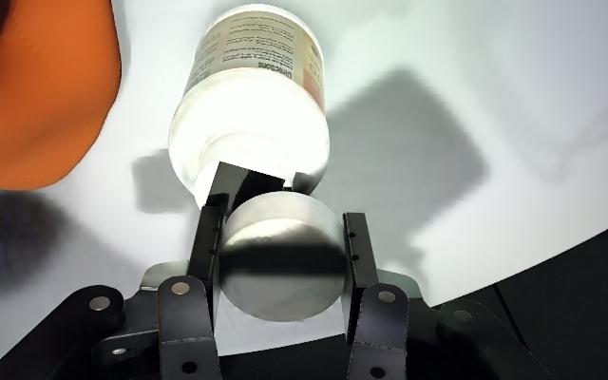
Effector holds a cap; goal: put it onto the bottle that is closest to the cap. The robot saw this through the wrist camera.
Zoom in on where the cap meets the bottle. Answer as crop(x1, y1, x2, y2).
crop(70, 50, 400, 380)
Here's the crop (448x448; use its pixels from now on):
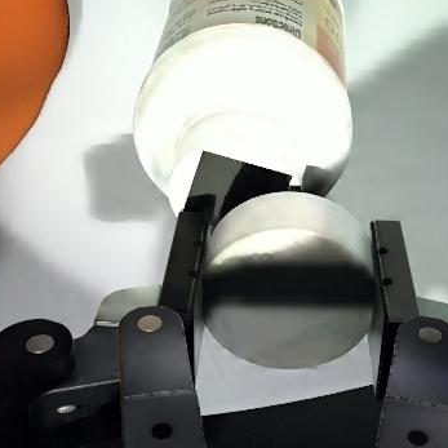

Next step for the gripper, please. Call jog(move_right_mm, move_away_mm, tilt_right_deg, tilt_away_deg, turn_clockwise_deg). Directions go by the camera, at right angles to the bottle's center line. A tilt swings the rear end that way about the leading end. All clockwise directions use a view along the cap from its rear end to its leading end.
jog(-13.8, -12.9, 0, 7, 0)
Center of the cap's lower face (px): [289, 262]
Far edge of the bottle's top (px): [233, 246]
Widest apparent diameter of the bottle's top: 134 px
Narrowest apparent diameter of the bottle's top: 104 px
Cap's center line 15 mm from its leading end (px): [288, 303]
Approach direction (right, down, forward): [0.00, -0.61, 0.79]
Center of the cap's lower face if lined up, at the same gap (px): [233, 216]
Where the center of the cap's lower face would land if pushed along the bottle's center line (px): [290, 243]
